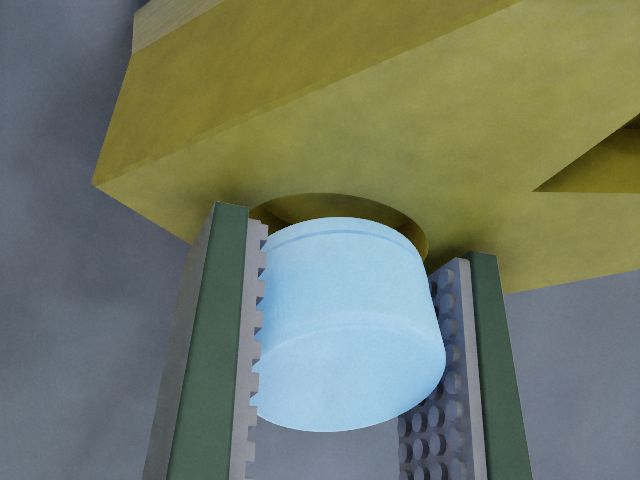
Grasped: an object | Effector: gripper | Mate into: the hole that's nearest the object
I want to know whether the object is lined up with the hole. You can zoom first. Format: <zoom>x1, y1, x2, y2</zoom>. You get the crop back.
<zoom>160, 80, 500, 420</zoom>
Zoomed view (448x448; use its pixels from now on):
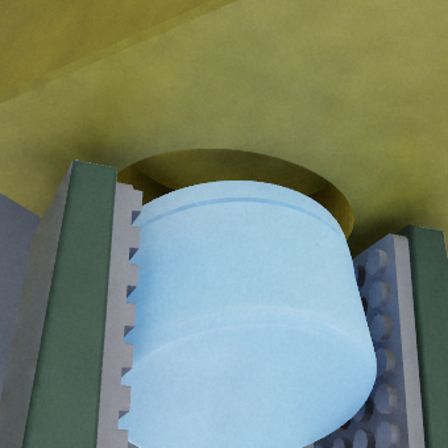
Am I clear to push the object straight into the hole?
No. Swing the object's rear end 10.8° left and 15.3° away from the camera, pivoting on its leading end. Then guide it straight in.
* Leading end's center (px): (222, 269)
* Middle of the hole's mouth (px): (227, 217)
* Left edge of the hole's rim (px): (103, 205)
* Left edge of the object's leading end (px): (95, 274)
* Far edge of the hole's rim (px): (222, 270)
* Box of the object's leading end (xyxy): [95, 178, 345, 343]
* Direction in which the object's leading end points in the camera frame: [-0.10, -0.72, 0.69]
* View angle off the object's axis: 50.2°
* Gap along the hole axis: 7.4 mm
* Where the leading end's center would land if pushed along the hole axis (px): (227, 217)
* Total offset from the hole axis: 0.0 mm
